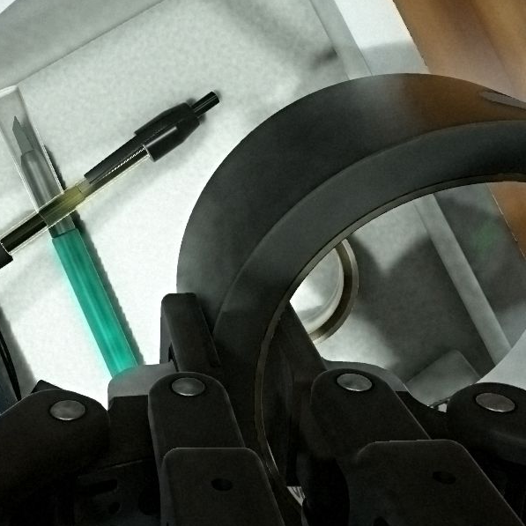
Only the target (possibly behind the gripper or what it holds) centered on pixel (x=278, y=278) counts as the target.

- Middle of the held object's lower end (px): (381, 276)
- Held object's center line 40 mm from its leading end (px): (453, 361)
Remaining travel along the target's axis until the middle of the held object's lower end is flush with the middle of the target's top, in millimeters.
Unclear from nearly end-on: roughly 46 to 74 mm. A look from the side would help.
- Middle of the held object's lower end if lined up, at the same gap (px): (276, 321)
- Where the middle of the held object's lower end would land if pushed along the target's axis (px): (359, 243)
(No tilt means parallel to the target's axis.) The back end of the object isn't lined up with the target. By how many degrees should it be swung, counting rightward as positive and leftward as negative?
-14°
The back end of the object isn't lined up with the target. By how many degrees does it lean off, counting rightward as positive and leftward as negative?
+14°
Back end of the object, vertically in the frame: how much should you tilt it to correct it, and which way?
14°, up
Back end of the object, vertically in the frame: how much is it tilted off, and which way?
14°, down
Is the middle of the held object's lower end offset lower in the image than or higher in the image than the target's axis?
Higher
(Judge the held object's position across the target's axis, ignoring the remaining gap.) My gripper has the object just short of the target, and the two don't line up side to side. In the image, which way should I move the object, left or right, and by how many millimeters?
Left, 24 mm
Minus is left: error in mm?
24 mm
